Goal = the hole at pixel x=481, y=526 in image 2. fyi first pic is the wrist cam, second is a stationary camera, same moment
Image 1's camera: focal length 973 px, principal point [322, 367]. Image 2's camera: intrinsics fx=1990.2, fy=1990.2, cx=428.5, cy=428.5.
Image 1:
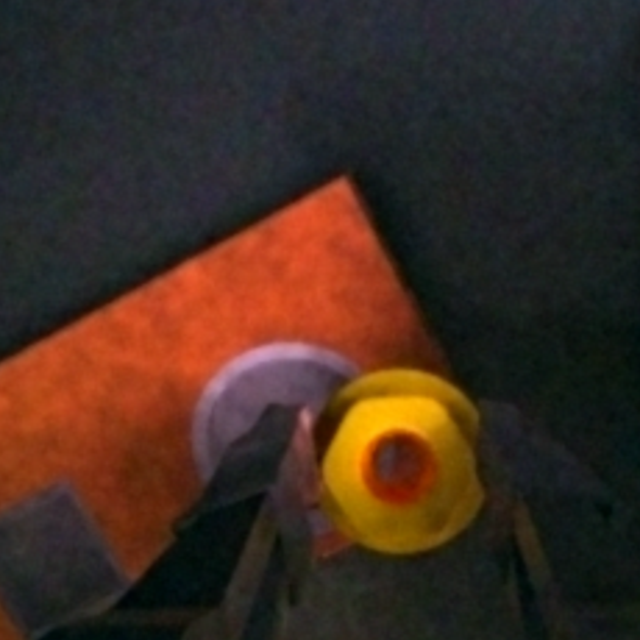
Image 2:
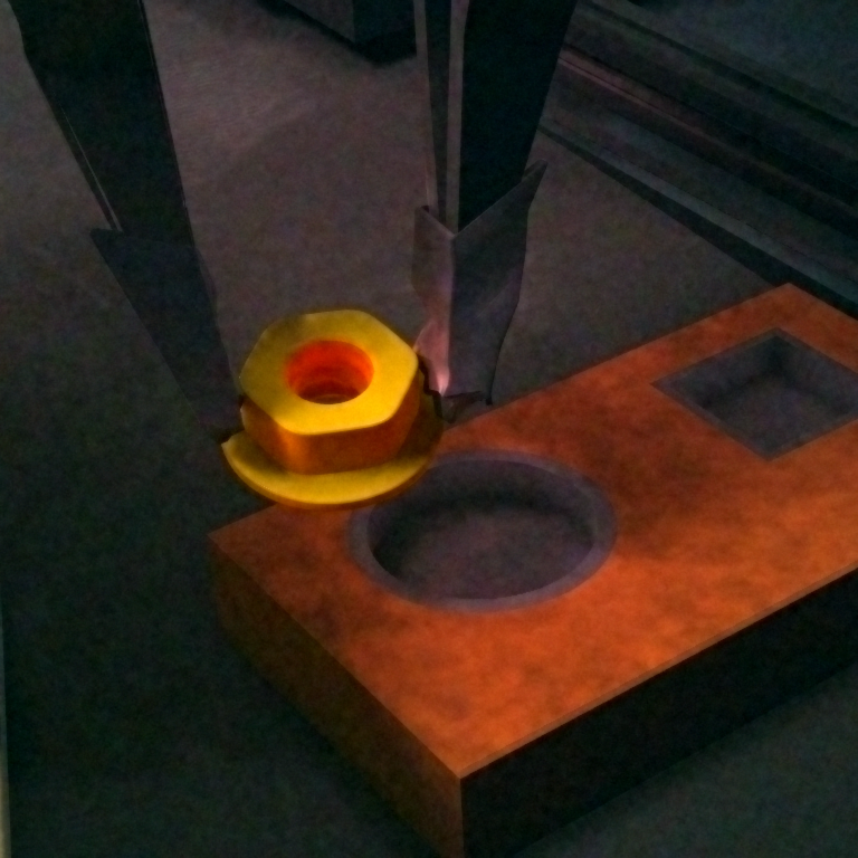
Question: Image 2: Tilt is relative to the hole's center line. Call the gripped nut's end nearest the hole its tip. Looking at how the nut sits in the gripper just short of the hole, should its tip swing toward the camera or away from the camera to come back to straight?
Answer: Its tip should swing 14° toward the camera.
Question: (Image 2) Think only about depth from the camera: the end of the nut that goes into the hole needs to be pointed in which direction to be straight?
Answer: Toward the camera
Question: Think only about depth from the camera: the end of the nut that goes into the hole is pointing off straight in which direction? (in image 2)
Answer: Away from the camera
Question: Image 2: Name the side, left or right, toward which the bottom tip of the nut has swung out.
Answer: left
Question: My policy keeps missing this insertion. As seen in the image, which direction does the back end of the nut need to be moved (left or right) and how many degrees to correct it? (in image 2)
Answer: Left, 2 degrees
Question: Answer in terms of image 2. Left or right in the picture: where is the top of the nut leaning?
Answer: Right
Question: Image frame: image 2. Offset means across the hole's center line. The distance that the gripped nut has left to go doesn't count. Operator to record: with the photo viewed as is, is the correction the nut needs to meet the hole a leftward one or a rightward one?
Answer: Rightward
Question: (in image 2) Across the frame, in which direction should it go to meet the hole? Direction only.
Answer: right
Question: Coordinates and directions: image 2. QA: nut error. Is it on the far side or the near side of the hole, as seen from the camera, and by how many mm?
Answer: Near side, 8 mm
